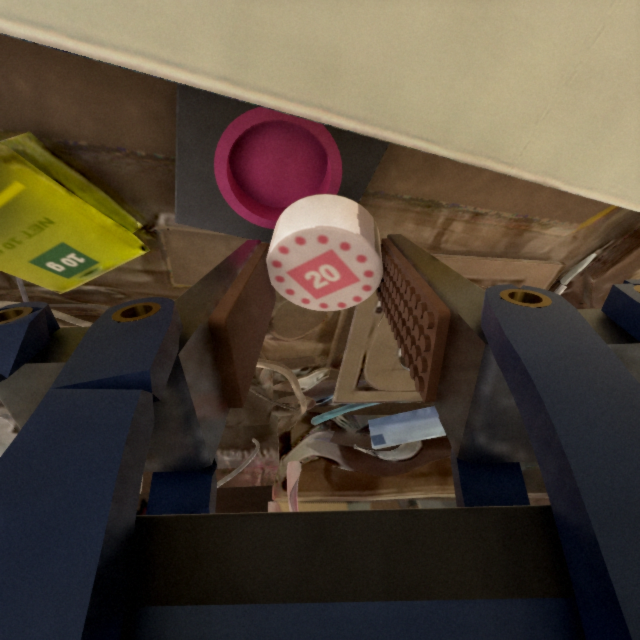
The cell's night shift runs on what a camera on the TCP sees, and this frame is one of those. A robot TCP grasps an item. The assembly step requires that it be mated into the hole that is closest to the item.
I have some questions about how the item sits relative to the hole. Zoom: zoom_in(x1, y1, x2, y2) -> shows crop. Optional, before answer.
zoom_in(110, 10, 400, 300)
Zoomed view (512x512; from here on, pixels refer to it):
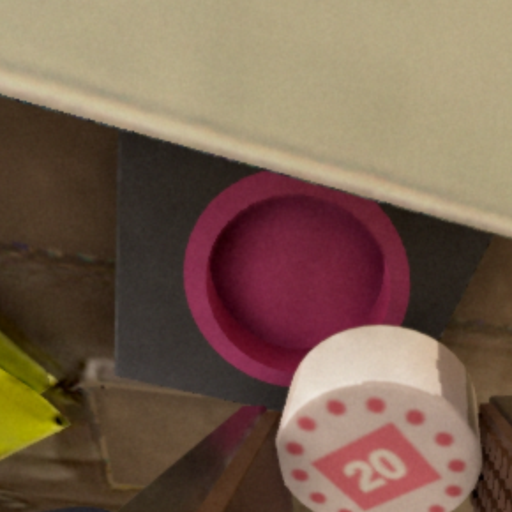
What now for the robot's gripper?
Swing the item's back end 10° right, pivoting on its leading end. Move the item 13 mm left and 10 mm to the near side. Then guide it straight in.
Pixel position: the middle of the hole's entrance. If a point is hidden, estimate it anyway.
[300, 295]
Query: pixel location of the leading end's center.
[382, 411]
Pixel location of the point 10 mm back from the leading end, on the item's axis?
[378, 447]
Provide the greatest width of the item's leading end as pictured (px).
187 px
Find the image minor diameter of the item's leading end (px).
152 px
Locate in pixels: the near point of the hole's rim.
[282, 194]
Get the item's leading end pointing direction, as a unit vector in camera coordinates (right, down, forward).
[0.07, -0.79, 0.61]
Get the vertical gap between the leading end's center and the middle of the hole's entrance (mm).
26 mm
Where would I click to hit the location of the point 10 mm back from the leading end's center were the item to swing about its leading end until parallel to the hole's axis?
[388, 448]
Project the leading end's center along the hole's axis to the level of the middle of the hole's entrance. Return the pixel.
[367, 333]
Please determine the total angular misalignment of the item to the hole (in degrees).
10°
